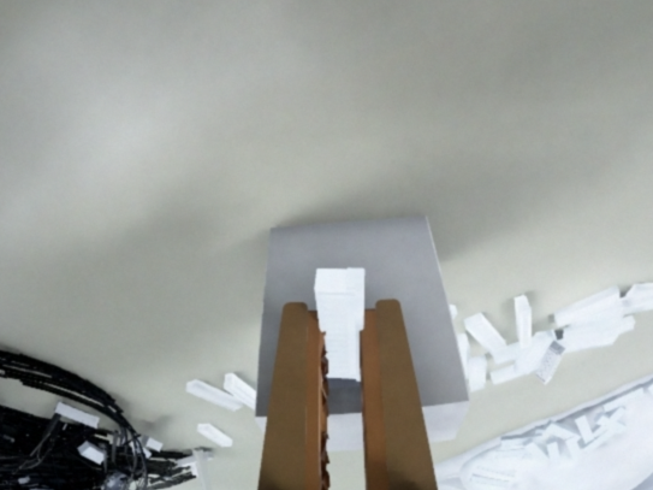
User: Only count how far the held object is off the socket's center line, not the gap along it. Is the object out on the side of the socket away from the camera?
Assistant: No

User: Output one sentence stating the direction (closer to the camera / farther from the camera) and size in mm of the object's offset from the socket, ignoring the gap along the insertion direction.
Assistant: The object is 3.4 mm closer to the camera.

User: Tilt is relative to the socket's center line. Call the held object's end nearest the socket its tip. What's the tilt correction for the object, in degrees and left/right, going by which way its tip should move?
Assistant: 2° right

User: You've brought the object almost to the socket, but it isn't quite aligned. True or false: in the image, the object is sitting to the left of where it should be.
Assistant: False

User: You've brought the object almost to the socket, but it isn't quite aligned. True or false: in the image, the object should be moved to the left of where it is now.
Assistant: True

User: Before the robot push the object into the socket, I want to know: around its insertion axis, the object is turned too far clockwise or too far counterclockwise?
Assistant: Too far clockwise

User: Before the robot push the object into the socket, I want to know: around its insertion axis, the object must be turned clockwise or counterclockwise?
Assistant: Counterclockwise

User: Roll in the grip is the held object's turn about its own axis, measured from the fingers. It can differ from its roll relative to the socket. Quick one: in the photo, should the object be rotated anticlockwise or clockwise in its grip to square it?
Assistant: It should be rotated anticlockwise in its grip.
